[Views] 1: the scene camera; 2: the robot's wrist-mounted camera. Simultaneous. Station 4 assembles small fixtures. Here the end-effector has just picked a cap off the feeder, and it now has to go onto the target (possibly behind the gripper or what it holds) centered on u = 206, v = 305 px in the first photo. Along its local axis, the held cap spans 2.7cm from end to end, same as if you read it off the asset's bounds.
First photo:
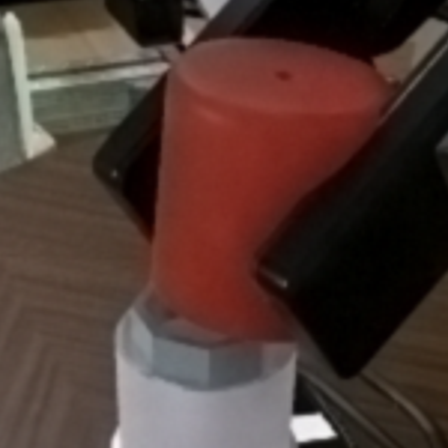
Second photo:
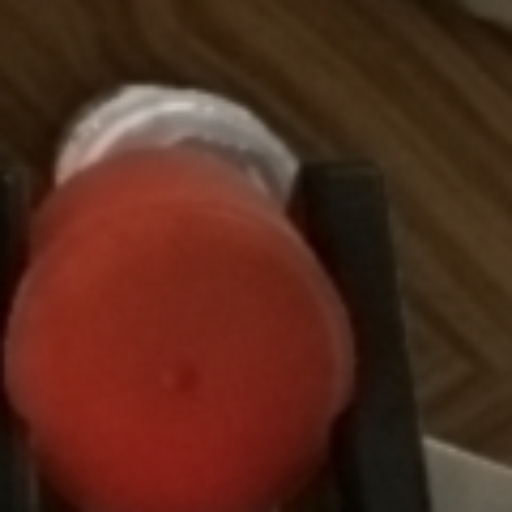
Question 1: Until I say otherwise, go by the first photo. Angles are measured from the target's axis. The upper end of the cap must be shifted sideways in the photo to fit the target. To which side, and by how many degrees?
Left, 5°

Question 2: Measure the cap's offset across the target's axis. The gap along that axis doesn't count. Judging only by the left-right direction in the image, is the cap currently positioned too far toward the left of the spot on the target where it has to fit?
No

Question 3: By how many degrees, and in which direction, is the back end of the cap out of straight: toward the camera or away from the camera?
3°, away from the camera

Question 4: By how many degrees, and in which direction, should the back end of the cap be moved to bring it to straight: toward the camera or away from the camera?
3°, toward the camera
